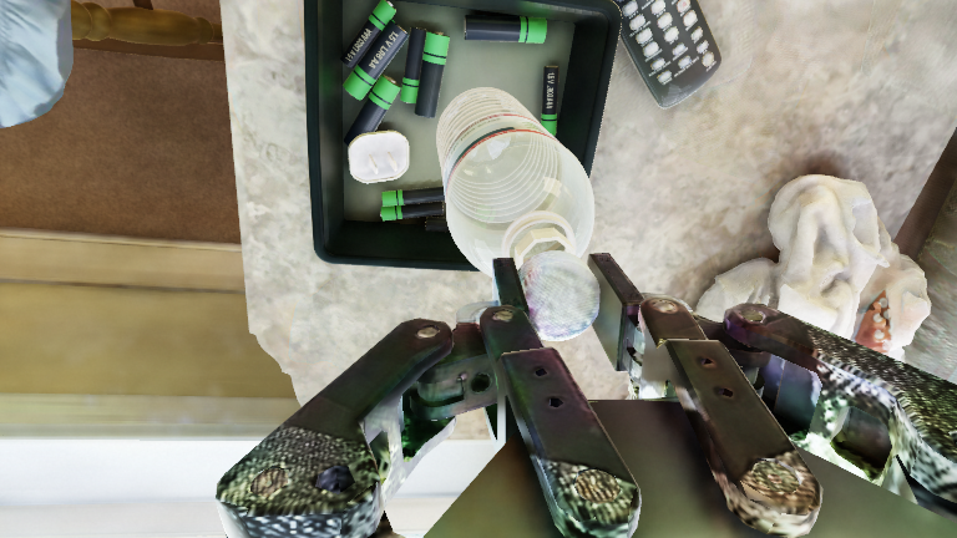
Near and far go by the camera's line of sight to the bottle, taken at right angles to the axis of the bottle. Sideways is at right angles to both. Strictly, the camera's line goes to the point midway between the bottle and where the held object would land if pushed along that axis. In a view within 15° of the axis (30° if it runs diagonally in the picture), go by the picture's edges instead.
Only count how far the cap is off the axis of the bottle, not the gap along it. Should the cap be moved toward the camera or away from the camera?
away from the camera
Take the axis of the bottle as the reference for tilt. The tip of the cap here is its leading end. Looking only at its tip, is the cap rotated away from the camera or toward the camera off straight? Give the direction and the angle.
Away from the camera, 9°
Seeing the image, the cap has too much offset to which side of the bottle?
The left
